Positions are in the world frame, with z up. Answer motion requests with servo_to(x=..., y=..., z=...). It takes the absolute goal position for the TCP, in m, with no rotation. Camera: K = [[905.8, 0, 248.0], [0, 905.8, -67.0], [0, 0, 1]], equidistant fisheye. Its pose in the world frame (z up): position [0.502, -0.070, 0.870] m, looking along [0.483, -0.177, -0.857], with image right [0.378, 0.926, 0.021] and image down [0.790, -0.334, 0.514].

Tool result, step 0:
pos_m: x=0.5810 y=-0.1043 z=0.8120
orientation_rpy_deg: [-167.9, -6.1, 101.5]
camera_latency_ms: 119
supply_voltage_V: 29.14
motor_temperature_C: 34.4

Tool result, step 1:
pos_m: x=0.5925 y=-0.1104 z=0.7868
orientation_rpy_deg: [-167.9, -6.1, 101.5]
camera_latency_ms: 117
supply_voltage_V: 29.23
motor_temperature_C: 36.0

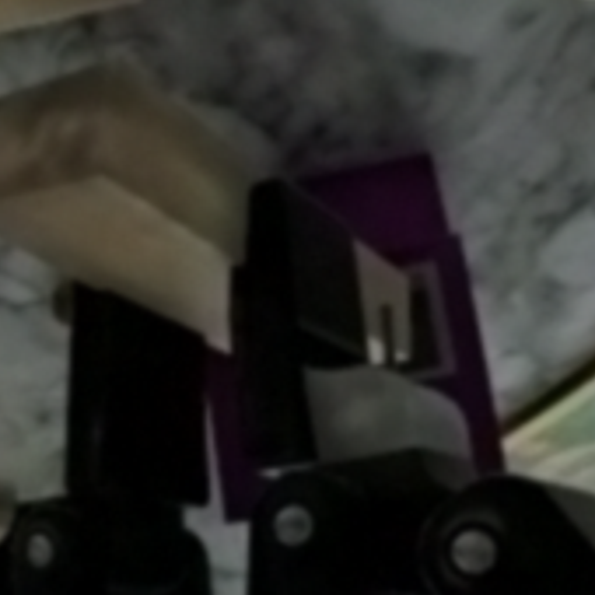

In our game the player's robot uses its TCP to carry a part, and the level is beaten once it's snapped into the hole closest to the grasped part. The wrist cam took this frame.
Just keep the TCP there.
servo_to(x=0.5925, y=-0.1104, z=0.7868)
